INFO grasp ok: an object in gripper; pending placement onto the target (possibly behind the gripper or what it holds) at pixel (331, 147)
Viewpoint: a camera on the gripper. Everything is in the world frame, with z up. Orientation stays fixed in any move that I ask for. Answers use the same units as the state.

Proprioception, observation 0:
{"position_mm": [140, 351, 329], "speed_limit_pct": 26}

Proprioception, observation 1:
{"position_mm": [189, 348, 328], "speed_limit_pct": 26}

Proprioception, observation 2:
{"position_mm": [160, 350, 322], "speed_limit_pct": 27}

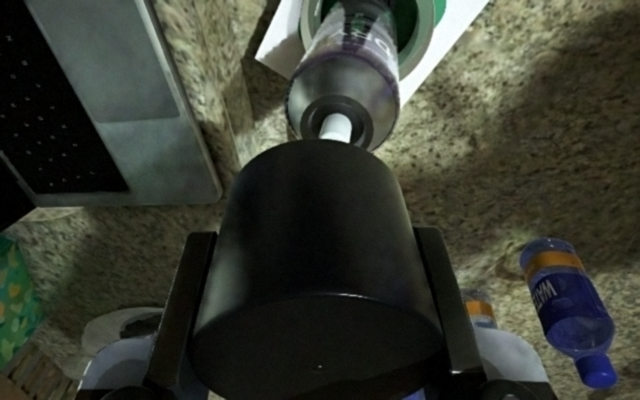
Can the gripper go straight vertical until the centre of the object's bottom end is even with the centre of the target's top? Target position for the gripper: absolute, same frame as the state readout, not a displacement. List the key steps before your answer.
Now at [160, 350, 322]
Move by [0, 0, -38]
x: 160 + 0 = 160
y: 350 + 0 = 350
z: 322 - 38 = 284
So: [160, 350, 284]
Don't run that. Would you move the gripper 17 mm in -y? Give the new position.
[160, 333, 322]
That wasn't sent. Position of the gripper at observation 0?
[140, 351, 329]
